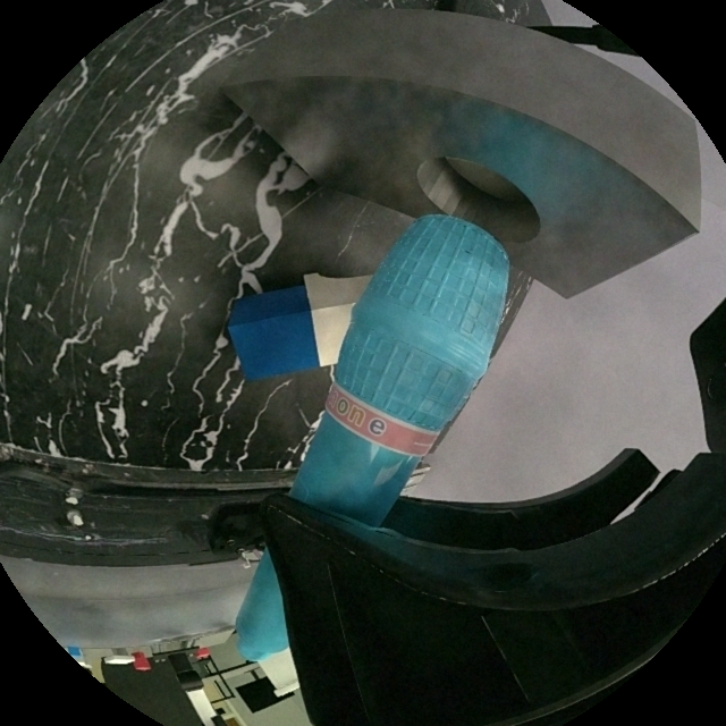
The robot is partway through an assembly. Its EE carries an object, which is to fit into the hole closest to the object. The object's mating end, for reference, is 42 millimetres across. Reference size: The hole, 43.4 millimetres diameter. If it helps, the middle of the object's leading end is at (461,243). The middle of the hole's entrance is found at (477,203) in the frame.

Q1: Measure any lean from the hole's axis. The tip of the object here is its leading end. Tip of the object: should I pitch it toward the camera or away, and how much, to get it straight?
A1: Toward, 8°
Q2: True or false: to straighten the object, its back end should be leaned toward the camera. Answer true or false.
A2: false
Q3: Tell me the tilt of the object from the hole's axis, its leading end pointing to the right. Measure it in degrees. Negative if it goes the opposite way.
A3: -4
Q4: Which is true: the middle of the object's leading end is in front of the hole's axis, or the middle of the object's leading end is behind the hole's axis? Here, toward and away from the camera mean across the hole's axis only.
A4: Behind
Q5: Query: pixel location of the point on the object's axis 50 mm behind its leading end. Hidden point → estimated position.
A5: (401,377)
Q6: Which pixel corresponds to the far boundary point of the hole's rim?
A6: (466,225)
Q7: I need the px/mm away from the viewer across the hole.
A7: 1.4
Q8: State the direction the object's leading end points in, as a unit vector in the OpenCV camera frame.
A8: [0.43, -0.90, -0.04]
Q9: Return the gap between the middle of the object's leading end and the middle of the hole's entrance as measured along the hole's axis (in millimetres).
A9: 12 mm
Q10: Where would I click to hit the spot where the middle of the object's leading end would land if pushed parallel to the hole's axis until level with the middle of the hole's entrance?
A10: (476,215)
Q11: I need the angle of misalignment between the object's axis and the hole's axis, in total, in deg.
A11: 9°
